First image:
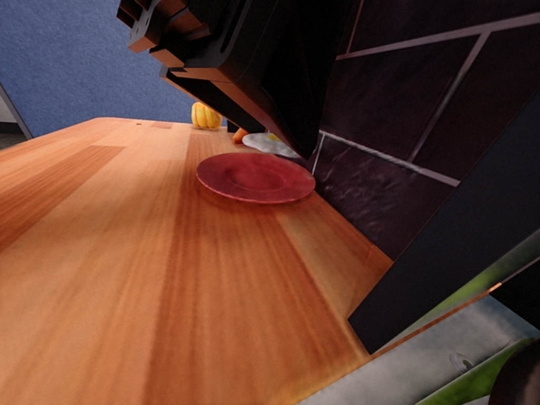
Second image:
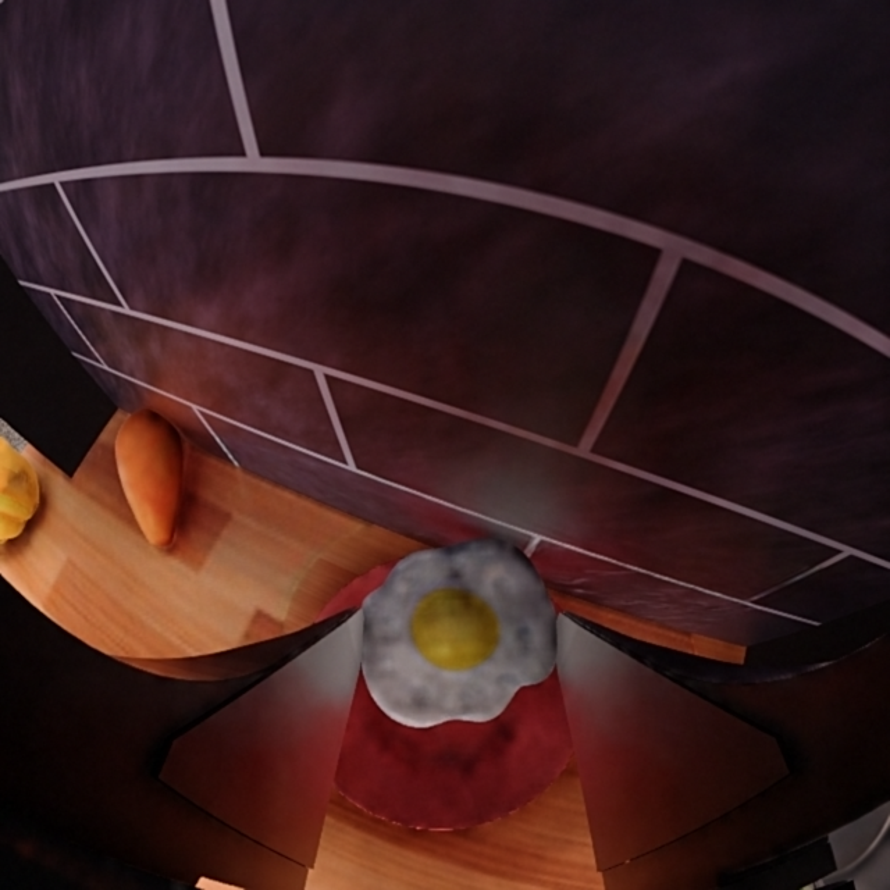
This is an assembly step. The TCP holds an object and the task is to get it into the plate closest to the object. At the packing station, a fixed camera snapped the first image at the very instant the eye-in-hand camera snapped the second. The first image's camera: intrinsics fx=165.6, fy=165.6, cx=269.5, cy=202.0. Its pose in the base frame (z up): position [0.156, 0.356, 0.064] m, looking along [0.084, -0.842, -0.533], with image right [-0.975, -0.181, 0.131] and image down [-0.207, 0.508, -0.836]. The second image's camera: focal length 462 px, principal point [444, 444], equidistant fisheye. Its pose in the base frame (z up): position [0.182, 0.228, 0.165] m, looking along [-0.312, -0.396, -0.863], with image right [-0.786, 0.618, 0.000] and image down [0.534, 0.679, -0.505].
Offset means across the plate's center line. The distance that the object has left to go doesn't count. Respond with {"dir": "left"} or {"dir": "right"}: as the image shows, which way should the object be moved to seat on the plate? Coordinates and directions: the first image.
{"dir": "left"}

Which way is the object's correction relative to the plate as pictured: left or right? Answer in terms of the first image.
Left

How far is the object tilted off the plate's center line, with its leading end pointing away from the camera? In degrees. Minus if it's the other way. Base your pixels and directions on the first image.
0.3

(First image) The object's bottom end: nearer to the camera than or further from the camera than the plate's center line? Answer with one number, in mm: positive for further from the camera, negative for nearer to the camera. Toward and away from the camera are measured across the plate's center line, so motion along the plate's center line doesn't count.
10.1

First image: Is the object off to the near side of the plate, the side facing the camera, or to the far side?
far
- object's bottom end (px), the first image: [280, 147]
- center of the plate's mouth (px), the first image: [258, 171]
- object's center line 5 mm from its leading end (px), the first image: [281, 140]
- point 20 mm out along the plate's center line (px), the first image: [260, 146]
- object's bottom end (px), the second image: [456, 631]
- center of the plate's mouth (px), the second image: [445, 693]
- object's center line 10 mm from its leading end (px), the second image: [457, 627]
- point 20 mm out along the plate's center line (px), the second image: [445, 693]
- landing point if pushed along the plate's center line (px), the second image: [454, 639]
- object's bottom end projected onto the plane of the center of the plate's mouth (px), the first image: [276, 169]
